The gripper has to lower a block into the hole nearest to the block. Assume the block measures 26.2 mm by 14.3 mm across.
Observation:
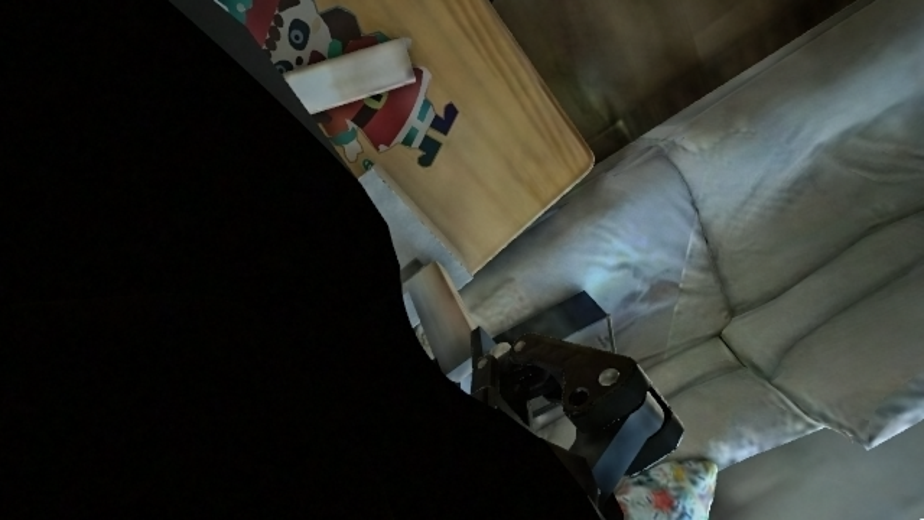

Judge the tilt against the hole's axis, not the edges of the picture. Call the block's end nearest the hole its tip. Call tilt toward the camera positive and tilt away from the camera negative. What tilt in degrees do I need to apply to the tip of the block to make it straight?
-21°

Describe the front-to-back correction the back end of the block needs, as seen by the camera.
Leaning toward the camera

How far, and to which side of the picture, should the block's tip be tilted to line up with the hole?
14° to the right

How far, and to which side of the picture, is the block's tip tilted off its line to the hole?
14° to the left

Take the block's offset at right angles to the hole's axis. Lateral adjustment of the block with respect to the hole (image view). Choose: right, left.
Left
